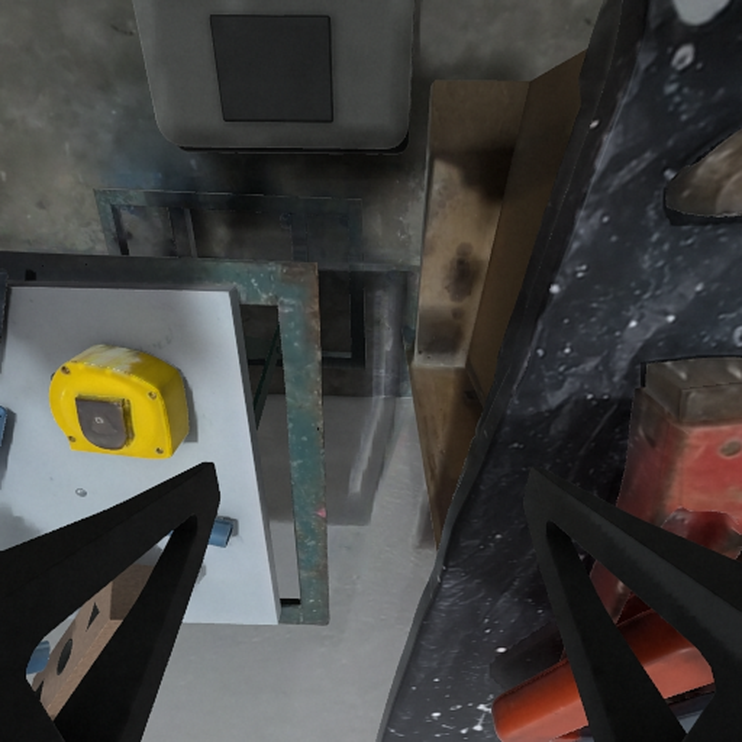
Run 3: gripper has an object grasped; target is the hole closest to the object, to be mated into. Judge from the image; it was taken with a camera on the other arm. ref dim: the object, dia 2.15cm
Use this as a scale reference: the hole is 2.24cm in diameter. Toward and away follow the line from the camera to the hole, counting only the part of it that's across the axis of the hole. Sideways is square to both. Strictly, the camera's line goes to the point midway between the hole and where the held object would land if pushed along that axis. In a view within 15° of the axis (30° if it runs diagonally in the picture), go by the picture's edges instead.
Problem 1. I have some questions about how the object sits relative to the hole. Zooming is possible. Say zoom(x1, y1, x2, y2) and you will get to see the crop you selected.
zoom(0, 580, 150, 730)
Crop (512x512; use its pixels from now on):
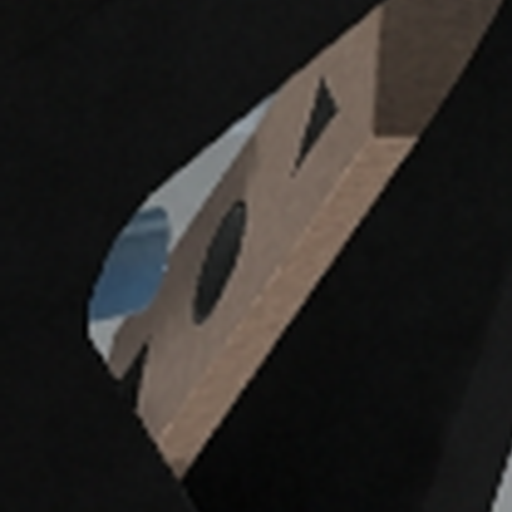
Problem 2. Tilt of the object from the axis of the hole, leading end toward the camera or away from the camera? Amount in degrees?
5° away
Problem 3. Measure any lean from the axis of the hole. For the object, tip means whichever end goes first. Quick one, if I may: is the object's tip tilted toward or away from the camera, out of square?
Away
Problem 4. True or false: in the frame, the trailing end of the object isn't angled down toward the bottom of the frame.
False
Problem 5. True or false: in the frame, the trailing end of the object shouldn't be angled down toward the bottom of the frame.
True
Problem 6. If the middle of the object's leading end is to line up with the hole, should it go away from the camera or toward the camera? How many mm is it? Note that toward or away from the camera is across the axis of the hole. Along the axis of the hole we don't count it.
Can't tell exactly from this view: probably between 11.0 mm toward and 5.0 mm away. A closer look or another angle would help.
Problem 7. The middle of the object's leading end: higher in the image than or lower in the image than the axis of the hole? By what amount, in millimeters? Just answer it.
0.8 mm higher
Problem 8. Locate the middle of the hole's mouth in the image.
(220, 260)
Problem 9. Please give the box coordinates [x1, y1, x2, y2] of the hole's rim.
[196, 206, 244, 317]
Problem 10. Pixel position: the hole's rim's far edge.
(206, 261)
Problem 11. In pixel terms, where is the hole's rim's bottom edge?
(200, 317)
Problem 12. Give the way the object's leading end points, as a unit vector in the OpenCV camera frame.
[0.59, 0.29, 0.75]
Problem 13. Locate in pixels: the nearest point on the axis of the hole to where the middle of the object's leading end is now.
(152, 262)
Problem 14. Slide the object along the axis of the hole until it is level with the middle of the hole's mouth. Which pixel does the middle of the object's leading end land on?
(217, 256)
